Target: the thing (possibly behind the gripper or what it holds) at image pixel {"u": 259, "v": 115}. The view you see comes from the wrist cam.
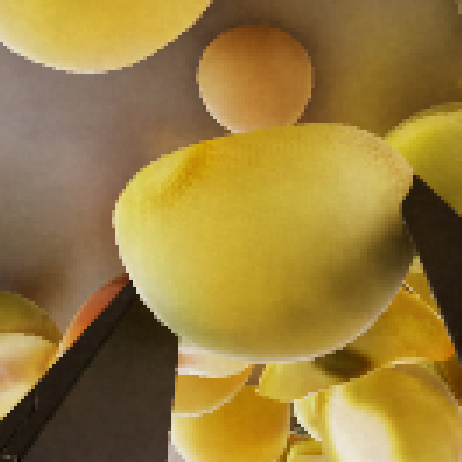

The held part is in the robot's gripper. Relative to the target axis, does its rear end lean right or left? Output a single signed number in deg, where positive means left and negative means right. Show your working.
Leading end at (269, 215)
30 mm back along its center line: (283, 344)
If it were straight, that would be at (281, 345)
The difference has a component of 1.9 px right
At about 5.33 px/mm, that's 1.9 / 5.33 = 0.4 mm
Its rear end leans asin(0.4 / 30) = 1° that way, so its leading end points left
So: -1
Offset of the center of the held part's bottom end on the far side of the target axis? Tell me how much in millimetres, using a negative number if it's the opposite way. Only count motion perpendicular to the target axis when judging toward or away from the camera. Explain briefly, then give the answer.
Leading end at (269, 215), target at (259, 115)
Gap along the axis ≈ 33.8 mm
Pushed straight on, it lands at (259, 105)
Its miss has a component of 9.6 px to the near side
Scale that way ≈ 2.85 px/mm
Offset = 9.6 / 2.85 = 3.4 mm
So: -3.4
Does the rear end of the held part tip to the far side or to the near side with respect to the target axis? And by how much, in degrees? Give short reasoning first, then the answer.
If it were straight, the held part would be seen about 55° from end-on
It's seen about 54° from end-on
Its rear end leans 55 - 54 = 1° to the near side, so its leading end points to the far side
So: Near side, 1 degree
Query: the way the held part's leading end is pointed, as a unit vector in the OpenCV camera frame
[-0.14, -0.79, 0.60]
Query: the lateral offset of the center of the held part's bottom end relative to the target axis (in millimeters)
3.4 mm
